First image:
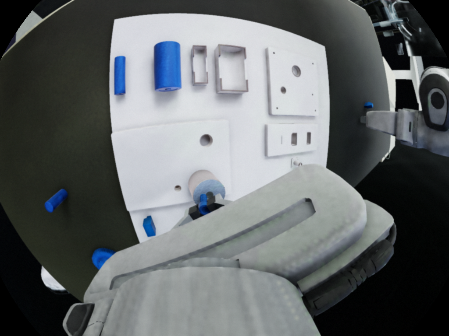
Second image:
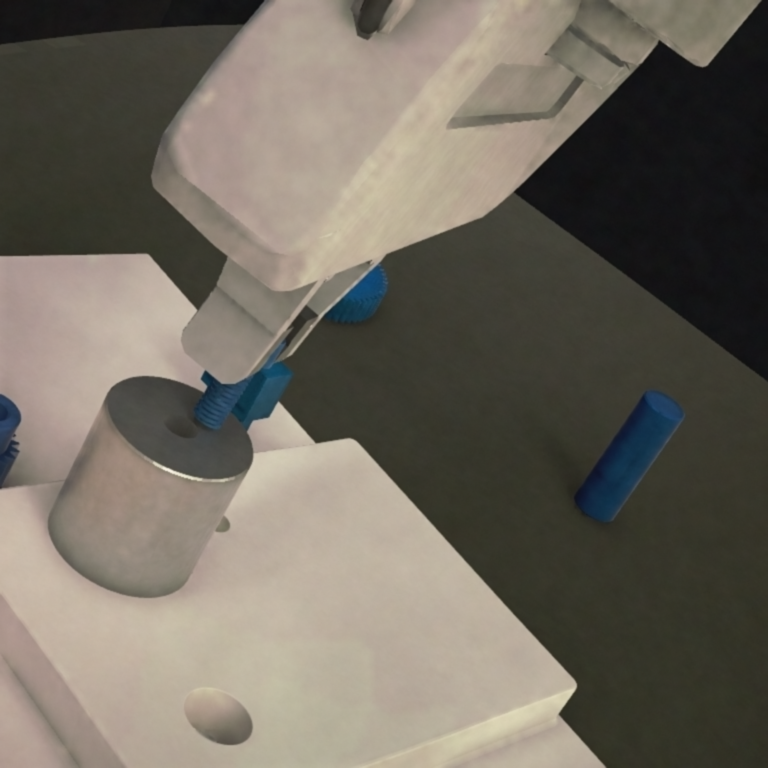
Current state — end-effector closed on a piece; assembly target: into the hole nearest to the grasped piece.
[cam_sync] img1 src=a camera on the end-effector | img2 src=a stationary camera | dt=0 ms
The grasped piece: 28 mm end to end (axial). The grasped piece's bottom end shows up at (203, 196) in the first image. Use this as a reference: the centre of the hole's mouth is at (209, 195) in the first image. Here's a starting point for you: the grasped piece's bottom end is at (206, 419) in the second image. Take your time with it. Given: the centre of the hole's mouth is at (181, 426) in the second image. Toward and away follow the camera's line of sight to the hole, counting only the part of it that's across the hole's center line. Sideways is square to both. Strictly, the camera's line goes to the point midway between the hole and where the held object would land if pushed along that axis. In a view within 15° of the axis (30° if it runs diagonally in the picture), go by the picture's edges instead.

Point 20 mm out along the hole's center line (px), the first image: (214, 202)
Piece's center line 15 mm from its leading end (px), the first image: (204, 203)
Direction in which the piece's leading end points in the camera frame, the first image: [-0.17, -0.32, 0.93]
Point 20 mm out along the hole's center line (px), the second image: (214, 362)
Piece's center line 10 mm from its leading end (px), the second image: (226, 387)
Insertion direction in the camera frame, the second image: [-0.45, 0.76, 0.46]
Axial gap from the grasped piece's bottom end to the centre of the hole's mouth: 1 mm
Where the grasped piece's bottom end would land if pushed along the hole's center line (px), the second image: (204, 422)
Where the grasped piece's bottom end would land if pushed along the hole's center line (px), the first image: (203, 196)
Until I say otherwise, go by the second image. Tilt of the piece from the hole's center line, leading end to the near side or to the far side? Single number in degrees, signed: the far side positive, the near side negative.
-9.3
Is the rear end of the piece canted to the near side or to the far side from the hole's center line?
Far side
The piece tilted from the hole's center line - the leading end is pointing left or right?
Left
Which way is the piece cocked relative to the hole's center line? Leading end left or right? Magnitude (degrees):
4.1° left
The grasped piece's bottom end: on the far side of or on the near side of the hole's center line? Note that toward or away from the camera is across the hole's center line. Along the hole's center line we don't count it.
Far side
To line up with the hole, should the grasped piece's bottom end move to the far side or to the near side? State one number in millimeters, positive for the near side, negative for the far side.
+6
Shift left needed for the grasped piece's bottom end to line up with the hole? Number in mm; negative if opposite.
+5
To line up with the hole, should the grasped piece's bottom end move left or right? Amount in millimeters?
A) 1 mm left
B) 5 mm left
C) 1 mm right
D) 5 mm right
B
